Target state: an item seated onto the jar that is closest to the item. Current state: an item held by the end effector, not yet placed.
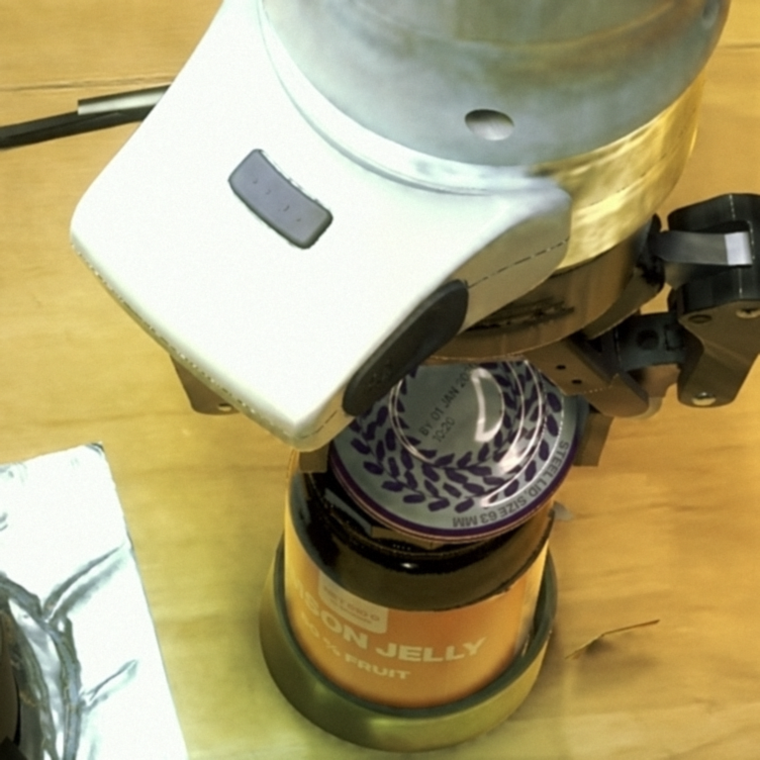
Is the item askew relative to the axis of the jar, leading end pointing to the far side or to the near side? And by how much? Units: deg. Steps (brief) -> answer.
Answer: If it were straight, the item would be seen about 27° from end-on
It's seen about 11° from end-on
Its top leans 27 - 11 = 16° to the near side, so its leading end points to the far side
Final answer: 16° to the far side
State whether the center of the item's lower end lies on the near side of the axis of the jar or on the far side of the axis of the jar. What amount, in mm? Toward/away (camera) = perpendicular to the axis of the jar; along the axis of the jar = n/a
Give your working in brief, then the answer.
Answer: Leading end at (451, 412), jar at (426, 431)
Gap along the axis ≈ 14.5 mm
Pushed straight on, it lands at (448, 437)
Its miss has a component of 3.7 px to the near side
Scale that way ≈ 3.5 px/mm
Offset = 3.7 / 3.5 = 1.1 mm
Final answer: 1.1 mm to the near side
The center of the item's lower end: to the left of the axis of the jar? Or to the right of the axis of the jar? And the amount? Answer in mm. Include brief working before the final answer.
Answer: Leading end at (451, 412), jar at (426, 431)
Gap along the axis ≈ 14.5 mm
Pushed straight on, it lands at (448, 437)
Its miss has a component of 22.7 px right
Scale that way ≈ 3.91 px/mm
Offset = 22.7 / 3.91 = 5.8 mm
Final answer: 5.8 mm right
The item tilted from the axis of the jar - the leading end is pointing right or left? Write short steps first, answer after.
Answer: Leading end at (451, 412)
10 mm back along its center line: (453, 405)
If it were straight, that would be at (453, 394)
The difference has a component of 1.2 px right
At about 4.03 px/mm, that's 1.2 / 4.03 = 0.3 mm
Its top leans asin(0.3 / 10) = 2° that way, so its leading end points left
Final answer: Left
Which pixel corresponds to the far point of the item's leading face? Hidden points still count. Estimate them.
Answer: (465, 284)
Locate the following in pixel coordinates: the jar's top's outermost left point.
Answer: (309, 419)
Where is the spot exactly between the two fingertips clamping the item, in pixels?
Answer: (449, 442)
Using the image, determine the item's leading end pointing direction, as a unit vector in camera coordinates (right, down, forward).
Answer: [-0.03, 0.19, 0.98]
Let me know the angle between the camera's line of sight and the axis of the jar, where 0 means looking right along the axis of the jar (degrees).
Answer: 26
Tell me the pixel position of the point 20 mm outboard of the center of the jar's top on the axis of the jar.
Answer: (429, 396)
